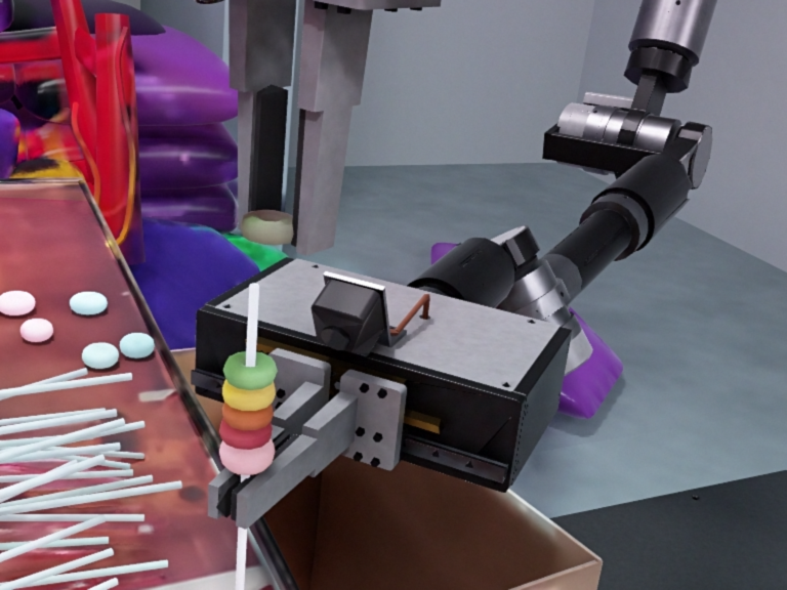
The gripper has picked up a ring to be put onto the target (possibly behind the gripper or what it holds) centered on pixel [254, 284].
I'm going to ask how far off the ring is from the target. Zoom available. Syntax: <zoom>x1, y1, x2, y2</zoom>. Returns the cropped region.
<zoom>200, 210, 340, 350</zoom>
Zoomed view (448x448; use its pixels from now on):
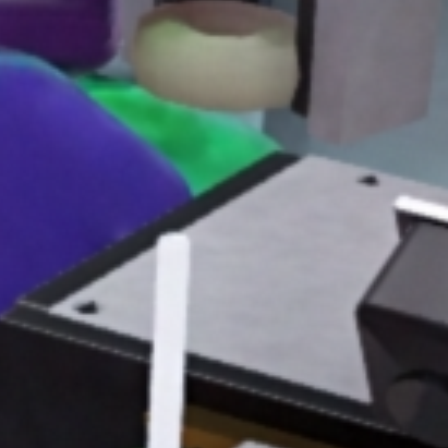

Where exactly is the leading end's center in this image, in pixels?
[219, 91]

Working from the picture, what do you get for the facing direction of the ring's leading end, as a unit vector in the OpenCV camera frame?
[-0.11, 0.92, 0.38]

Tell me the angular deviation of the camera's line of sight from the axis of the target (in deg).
67 degrees

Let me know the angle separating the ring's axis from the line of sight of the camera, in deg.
70 degrees

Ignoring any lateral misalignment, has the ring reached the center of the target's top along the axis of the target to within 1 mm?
no

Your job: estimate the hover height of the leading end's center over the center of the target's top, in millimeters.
17.3 mm

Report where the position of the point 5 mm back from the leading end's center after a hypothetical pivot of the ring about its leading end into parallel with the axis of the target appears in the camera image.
[222, 44]

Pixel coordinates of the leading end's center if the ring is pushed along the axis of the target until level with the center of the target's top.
[210, 252]

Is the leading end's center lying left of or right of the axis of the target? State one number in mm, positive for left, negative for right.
-3.6
